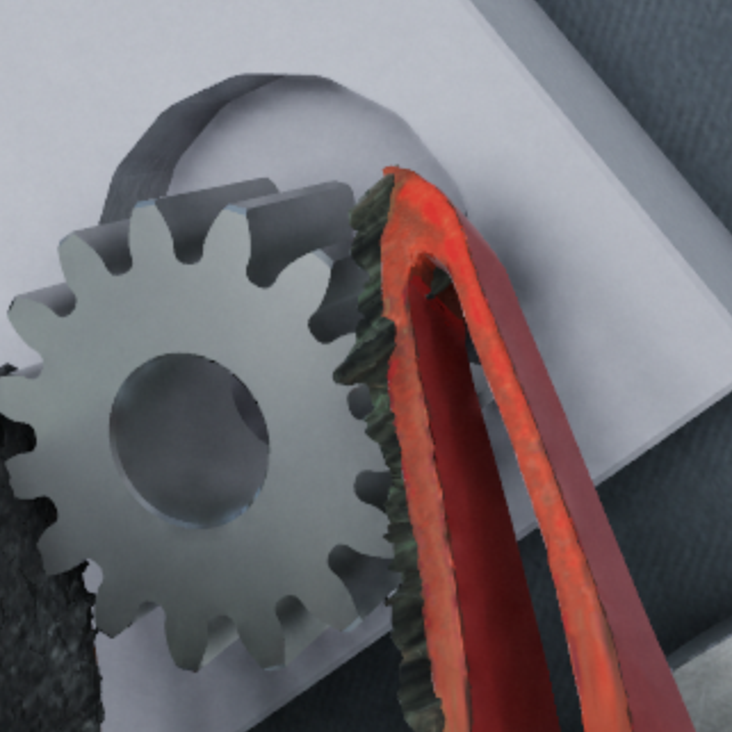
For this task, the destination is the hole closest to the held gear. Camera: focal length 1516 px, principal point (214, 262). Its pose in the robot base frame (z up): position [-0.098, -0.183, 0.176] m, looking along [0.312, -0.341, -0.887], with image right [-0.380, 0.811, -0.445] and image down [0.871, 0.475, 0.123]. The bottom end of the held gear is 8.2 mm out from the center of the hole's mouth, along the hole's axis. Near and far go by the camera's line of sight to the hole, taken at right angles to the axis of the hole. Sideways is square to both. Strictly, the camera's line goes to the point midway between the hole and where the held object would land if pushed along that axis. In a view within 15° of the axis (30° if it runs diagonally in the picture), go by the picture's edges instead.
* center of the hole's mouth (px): (275, 286)
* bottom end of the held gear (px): (298, 383)
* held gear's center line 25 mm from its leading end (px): (188, 440)
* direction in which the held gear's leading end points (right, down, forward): [0.44, -0.13, 0.89]
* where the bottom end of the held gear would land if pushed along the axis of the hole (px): (329, 368)
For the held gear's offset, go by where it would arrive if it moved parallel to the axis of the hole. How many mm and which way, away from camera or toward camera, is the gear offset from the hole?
2 mm toward the camera.
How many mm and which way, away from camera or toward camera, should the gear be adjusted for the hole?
2 mm away from the camera.
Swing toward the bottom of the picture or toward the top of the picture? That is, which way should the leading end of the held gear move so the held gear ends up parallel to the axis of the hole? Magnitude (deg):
down, 0.6°
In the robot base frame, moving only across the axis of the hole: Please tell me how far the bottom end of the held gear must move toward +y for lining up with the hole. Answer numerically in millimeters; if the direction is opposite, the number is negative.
-9
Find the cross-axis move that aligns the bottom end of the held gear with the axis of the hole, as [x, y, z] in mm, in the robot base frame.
[-4.9, -9.2, 0.0]
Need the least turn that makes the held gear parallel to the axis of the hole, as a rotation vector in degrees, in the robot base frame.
[1, 0, 0]
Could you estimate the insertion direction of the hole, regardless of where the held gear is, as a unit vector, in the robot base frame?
[0.00, 0.00, -1.00]
